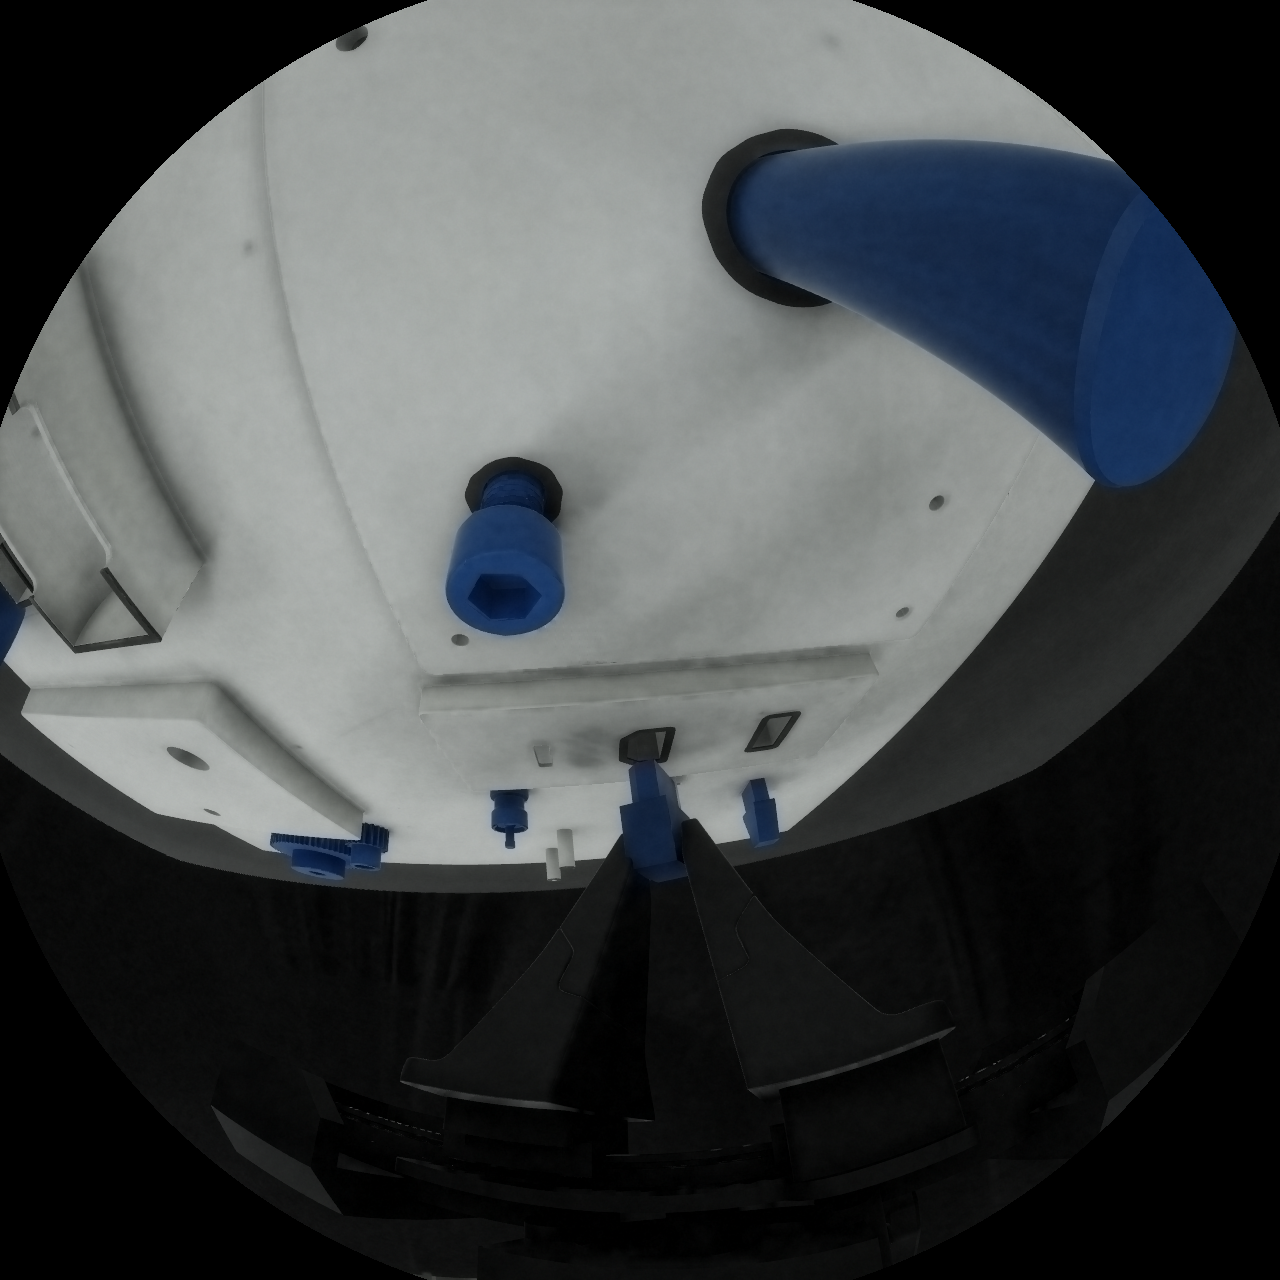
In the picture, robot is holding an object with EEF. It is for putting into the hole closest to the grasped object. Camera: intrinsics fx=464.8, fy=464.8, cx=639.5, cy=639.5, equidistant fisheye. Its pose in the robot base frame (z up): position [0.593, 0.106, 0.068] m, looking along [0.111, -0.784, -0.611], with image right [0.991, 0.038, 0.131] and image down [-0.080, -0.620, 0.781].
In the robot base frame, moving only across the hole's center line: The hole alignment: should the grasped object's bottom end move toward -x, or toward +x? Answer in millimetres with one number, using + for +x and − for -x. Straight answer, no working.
-0.5
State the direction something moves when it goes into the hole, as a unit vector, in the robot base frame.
[0.00, 0.00, -1.00]
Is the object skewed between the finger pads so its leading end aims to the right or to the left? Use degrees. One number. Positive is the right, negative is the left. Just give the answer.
0
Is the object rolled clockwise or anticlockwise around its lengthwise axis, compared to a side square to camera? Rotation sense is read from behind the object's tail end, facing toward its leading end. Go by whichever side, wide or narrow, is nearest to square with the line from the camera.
Anticlockwise
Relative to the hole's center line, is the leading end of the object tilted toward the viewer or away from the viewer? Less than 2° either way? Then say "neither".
Away
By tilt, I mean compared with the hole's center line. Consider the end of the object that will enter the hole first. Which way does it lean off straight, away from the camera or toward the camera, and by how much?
Away from the camera, 3°
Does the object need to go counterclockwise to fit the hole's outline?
No
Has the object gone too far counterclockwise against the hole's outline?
Yes
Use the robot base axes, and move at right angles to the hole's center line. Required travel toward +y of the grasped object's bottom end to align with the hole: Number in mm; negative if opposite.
+1.6
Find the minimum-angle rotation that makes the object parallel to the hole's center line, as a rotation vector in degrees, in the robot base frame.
[3, 0, 0]
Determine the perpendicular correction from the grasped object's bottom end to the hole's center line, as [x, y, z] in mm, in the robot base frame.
[-0.5, 1.6, 0.0]
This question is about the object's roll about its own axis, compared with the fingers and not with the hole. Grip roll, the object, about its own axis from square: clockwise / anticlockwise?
Anticlockwise
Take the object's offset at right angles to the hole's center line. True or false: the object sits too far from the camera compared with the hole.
True
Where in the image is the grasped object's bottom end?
(650, 774)
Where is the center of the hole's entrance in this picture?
(645, 748)
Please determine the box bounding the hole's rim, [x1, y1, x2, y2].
[627, 731, 665, 762]
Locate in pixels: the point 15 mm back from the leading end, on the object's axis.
(658, 826)
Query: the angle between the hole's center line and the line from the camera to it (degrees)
66
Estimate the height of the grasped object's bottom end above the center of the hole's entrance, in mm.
7.1
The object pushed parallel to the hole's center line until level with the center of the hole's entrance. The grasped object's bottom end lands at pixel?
(647, 750)
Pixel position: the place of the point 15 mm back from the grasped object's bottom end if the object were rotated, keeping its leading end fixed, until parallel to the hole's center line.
(659, 827)
